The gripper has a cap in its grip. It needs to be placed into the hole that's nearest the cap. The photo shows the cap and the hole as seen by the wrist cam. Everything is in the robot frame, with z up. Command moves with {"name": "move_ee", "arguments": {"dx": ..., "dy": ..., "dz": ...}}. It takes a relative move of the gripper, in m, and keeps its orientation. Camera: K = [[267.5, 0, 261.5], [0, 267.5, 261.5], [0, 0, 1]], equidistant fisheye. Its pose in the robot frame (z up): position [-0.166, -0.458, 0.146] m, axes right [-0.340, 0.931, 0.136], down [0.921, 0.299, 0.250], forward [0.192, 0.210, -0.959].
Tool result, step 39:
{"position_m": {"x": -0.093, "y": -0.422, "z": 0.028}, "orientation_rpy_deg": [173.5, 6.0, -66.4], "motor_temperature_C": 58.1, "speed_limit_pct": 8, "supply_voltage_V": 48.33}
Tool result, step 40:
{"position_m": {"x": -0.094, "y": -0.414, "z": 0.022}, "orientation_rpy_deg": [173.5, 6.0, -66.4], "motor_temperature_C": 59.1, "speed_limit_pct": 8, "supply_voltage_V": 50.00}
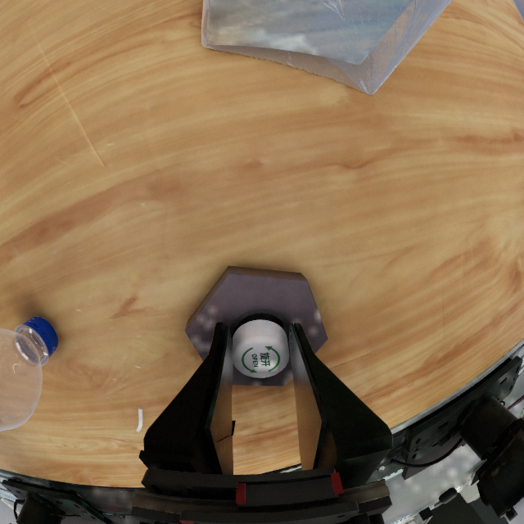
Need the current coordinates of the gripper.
{"x": -0.094, "y": -0.414, "z": 0.022}
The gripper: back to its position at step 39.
{"name": "move_ee", "arguments": {"dx": 0.001, "dy": -0.008, "dz": 0.006}}
